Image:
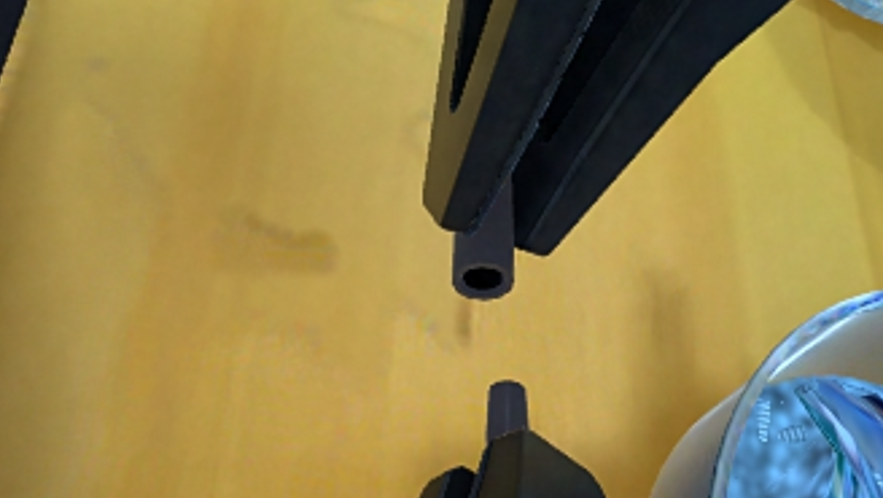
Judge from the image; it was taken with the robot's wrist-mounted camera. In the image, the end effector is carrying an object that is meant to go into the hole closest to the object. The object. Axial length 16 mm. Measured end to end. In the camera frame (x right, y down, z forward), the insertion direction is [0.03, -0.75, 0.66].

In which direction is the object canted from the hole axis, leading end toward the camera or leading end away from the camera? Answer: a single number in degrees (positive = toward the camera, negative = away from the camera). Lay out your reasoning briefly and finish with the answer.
If it were straight, the object would be seen about 61° from end-on
It's seen about 56° from end-on
Its back end leans 61 - 56 = 5° toward the camera, so its leading end points away from the camera
Final answer: -5

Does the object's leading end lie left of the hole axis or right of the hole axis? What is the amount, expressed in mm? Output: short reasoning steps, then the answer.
Leading end at (507, 390), hole at (483, 281)
Gap along the axis ≈ 16.4 mm
Pushed straight in, it lands at (508, 281)
Its miss has a component of 25.2 px right
Scale that way ≈ 7.43 px/mm
Offset = 25.2 / 7.43 = 3.4 mm
Final answer: right, 3.4 mm
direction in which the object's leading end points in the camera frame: [0.01, -0.70, 0.72]
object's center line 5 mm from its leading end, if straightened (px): (506, 429)
